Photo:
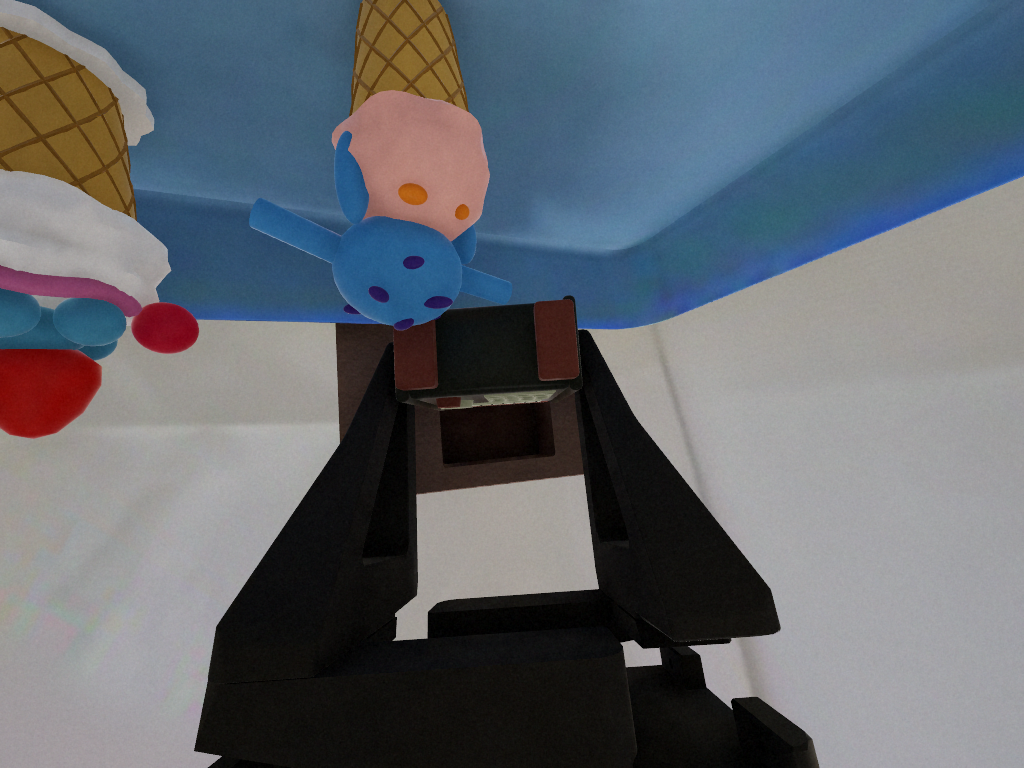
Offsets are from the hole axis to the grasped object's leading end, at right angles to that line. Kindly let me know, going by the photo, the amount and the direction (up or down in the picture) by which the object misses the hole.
Up, 21.5 mm

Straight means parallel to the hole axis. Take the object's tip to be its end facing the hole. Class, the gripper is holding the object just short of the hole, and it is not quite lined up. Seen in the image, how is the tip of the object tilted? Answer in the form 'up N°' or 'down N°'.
up 2.2°

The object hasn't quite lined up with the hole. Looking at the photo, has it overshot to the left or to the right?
It has overshot to the left.

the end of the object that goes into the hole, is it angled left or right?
right
